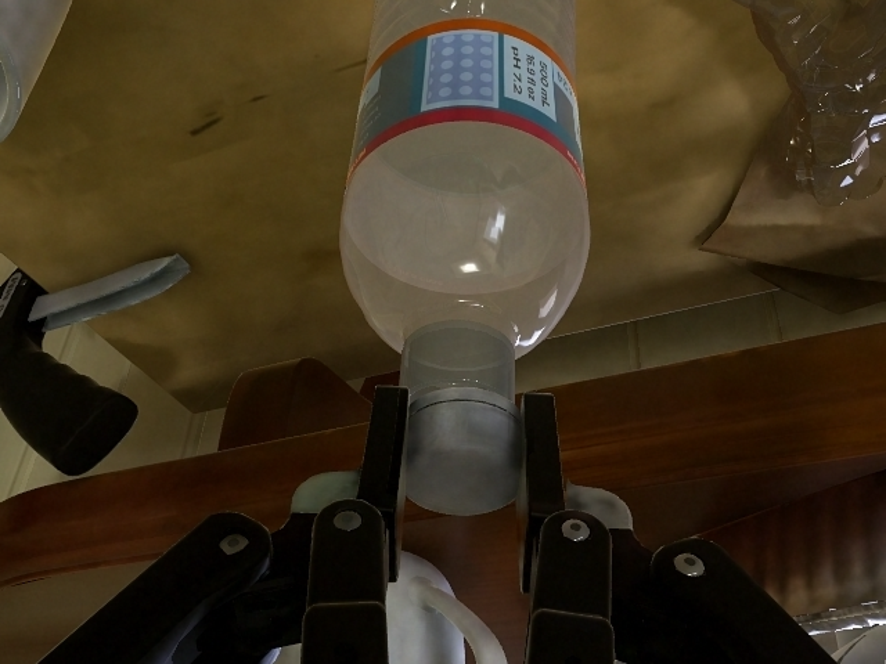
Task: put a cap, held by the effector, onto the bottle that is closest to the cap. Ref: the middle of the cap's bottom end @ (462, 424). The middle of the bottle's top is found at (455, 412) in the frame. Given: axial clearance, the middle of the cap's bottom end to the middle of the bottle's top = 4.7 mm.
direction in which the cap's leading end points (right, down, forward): [0.03, -0.73, 0.69]
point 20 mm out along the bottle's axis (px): (451, 494)
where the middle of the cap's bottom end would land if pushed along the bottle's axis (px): (463, 406)
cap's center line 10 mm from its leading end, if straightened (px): (460, 465)
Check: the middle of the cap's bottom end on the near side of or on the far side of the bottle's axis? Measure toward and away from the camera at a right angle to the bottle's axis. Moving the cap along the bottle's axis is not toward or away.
near side
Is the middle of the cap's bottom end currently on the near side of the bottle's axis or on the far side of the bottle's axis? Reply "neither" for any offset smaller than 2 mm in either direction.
near side
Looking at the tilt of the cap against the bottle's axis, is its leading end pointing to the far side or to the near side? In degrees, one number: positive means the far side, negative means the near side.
6
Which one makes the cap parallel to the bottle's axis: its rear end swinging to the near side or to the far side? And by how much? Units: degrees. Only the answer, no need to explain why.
6° to the far side
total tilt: 7°
